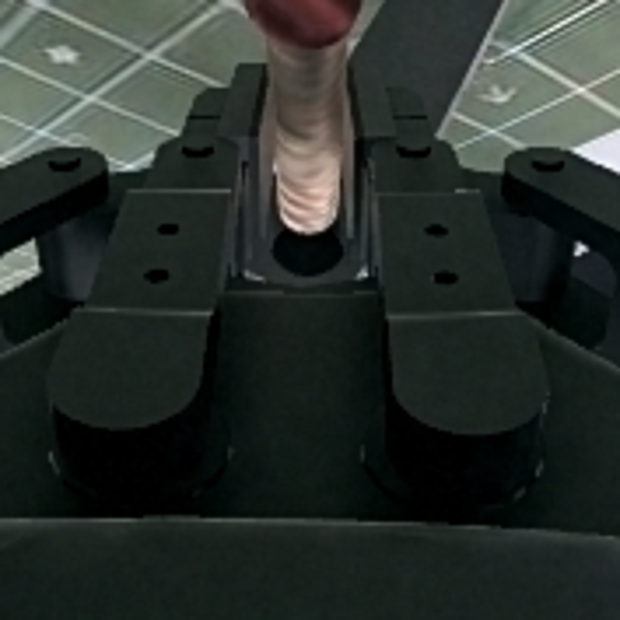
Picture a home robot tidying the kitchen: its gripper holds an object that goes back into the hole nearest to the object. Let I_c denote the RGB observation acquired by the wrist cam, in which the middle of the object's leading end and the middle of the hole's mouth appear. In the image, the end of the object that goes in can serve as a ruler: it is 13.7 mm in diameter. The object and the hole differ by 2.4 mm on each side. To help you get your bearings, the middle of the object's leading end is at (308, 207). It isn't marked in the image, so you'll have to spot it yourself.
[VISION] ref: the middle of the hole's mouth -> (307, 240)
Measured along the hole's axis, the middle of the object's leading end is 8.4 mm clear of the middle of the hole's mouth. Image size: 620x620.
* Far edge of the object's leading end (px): (309, 181)
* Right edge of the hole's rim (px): (346, 242)
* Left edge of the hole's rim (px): (268, 238)
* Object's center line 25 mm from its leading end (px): (308, 159)
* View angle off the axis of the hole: 19°
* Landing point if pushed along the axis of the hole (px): (307, 220)
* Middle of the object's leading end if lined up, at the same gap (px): (308, 229)
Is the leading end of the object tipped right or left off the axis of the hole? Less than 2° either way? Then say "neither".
neither
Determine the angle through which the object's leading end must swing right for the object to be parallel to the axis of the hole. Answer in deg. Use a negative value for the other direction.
-1
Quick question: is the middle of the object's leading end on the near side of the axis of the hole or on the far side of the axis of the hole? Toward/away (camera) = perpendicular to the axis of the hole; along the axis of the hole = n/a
Far side
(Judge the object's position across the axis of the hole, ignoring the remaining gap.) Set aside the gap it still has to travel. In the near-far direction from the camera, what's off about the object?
It's too far from the camera.
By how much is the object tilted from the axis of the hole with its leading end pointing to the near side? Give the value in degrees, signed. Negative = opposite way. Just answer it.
3
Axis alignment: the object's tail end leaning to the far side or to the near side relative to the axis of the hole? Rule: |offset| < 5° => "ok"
ok
